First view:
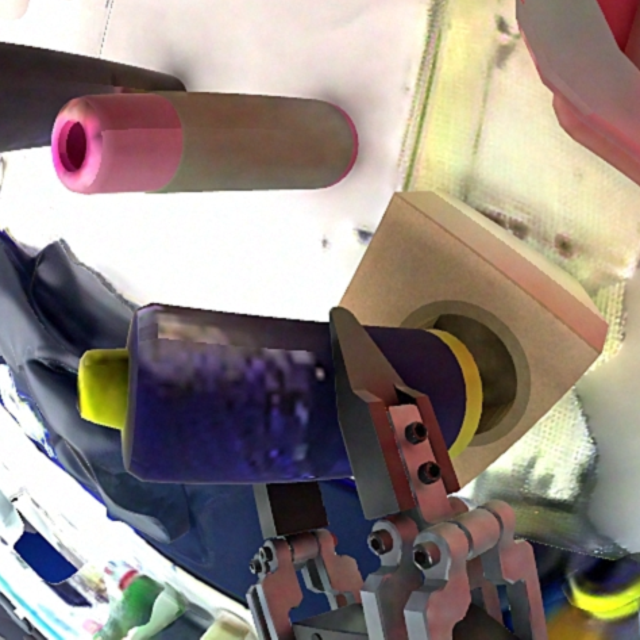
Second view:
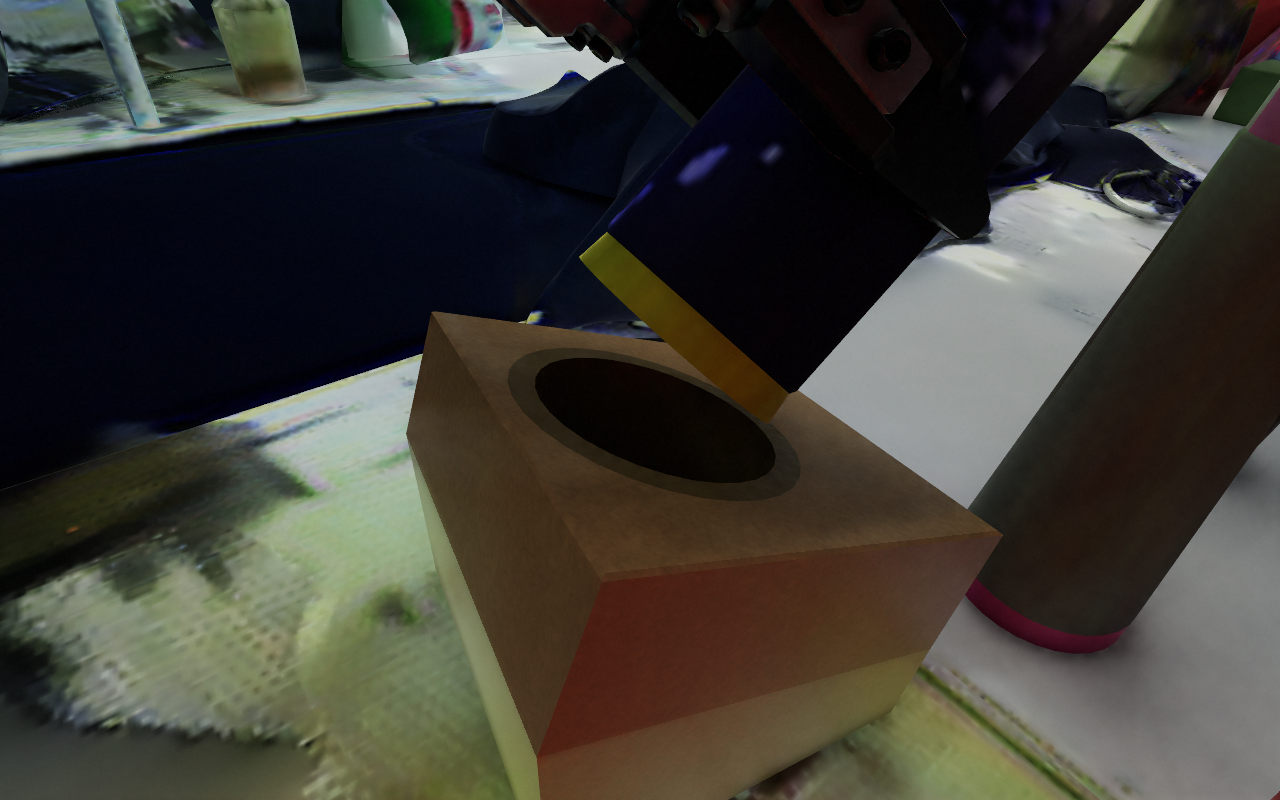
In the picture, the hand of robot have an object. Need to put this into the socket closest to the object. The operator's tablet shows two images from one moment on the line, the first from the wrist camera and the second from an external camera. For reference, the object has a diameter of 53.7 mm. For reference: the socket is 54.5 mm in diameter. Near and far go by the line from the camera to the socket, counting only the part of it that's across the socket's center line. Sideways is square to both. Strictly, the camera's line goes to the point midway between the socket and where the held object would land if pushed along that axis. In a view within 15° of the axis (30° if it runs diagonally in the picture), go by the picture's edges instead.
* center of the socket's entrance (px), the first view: [454, 377]
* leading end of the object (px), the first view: [427, 397]
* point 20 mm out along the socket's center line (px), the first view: [431, 397]
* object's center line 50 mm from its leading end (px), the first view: [317, 400]
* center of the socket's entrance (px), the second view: [657, 412]
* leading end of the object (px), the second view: [674, 339]
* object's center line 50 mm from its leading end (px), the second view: [836, 156]
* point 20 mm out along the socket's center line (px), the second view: [688, 328]
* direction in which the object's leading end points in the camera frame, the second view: [-0.66, 0.74, 0.16]
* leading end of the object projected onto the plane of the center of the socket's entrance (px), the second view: [652, 401]
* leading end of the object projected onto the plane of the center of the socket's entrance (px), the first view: [444, 383]
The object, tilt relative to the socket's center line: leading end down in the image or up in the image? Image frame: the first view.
down
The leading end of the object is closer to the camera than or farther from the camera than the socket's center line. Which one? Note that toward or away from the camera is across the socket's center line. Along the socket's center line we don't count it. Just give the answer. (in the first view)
farther
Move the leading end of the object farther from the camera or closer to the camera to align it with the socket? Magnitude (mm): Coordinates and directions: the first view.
closer, 5.4 mm
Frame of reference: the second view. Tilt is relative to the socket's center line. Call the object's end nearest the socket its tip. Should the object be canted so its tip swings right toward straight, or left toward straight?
Right
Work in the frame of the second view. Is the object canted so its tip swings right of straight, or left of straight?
Left
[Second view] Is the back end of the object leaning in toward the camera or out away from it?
away
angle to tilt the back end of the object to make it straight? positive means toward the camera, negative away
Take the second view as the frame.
+12°
